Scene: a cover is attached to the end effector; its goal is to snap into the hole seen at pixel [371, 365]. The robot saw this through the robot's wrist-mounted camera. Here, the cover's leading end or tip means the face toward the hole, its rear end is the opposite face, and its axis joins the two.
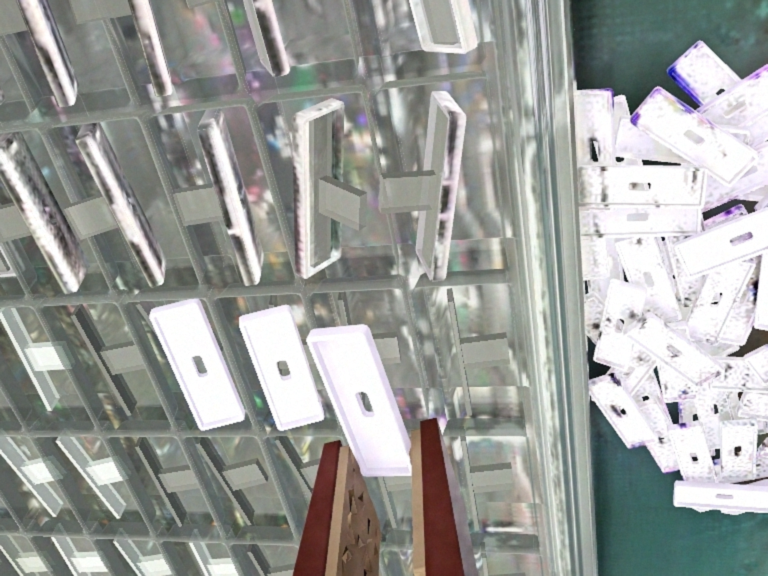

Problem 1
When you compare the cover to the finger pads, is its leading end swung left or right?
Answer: right
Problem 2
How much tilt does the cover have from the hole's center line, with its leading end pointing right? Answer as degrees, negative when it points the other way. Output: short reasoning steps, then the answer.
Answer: Leading end at (367, 399)
10 mm back along its center line: (352, 435)
If it were straight, that would be at (356, 436)
The difference has a component of 4.2 px left
At about 5.39 px/mm, that's 4.2 / 5.39 = 0.8 mm
Its rear end leans asin(0.8 / 10) = 5° that way, so its leading end points right
So: 5
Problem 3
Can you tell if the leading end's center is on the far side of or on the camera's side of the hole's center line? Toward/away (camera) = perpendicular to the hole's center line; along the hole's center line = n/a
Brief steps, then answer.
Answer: Leading end at (367, 399), hole at (371, 365)
Gap along the axis ≈ 23.2 mm
Pushed straight in, it lands at (388, 327)
Its miss has a component of 41.1 px towards the camera
Scale that way ≈ 3.39 px/mm
Offset = 41.1 / 3.39 = 12.1 mm
So: camera's side
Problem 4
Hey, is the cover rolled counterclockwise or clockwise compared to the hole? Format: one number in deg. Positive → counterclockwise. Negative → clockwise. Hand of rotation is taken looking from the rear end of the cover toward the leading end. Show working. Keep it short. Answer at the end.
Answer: Across its leading end, its midline runs from (339, 400) to (395, 397)
Matched to the hole, that would run from (338, 398) to (396, 400)
So it's rolled about 6° counterclockwise
So: 6
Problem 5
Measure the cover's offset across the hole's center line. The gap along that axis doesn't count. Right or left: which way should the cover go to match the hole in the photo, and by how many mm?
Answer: Left, 1.1 mm
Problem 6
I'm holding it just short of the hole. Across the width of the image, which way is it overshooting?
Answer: To the right.
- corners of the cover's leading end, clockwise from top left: (309, 327), (368, 322), (419, 465), (366, 466)
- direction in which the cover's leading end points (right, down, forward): [0.25, -0.55, 0.80]
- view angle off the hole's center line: 42 deg
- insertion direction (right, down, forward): [0.18, -0.57, 0.80]
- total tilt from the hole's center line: 4 deg
